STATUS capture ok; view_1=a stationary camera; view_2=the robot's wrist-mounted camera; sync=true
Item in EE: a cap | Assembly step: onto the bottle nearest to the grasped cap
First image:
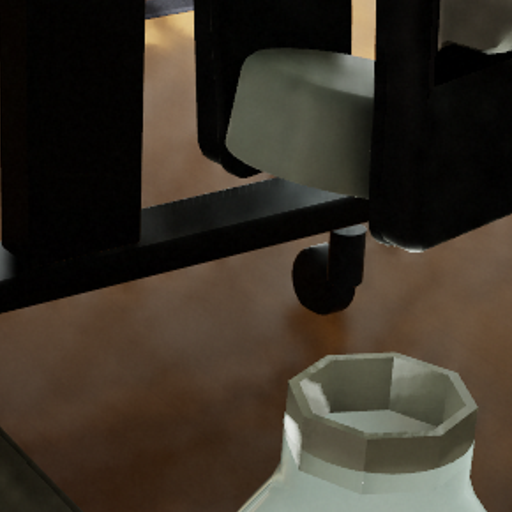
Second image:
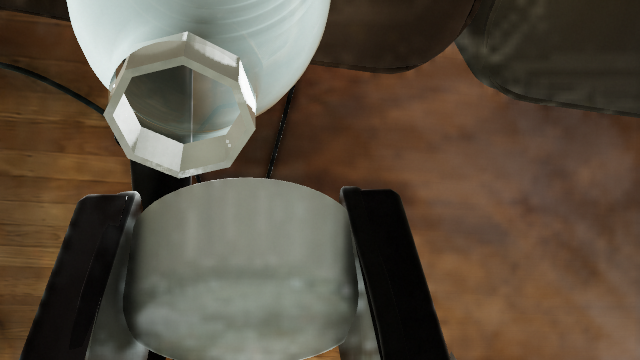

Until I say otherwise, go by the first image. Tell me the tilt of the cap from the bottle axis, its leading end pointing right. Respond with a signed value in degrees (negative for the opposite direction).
-9
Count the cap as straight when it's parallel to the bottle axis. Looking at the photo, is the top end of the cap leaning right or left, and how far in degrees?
Right, 9°
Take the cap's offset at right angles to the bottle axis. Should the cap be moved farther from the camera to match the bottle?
No
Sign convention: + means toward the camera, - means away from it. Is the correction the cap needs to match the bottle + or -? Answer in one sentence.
The correction is +.
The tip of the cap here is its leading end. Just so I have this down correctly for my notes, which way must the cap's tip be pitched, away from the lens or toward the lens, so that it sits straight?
Away
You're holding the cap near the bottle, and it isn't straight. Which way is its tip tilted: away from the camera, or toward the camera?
toward
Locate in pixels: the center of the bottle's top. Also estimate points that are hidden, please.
(381, 393)
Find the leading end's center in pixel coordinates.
(338, 166)
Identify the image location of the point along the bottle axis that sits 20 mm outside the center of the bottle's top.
(394, 253)
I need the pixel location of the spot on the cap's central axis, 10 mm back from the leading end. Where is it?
(356, 90)
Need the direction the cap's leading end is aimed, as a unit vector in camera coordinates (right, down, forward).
[-0.16, 0.91, 0.39]
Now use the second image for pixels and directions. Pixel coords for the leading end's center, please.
(247, 243)
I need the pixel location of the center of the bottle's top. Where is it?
(181, 122)
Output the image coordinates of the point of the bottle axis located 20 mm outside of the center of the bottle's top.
(168, 204)
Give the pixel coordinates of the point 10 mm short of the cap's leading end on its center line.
(247, 313)
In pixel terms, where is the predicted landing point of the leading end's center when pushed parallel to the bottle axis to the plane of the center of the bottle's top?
(247, 120)
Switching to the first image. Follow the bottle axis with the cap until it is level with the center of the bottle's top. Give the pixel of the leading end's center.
(323, 362)
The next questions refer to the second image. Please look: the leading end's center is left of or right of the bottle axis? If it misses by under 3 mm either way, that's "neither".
right
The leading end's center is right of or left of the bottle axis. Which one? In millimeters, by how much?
10.9 mm right
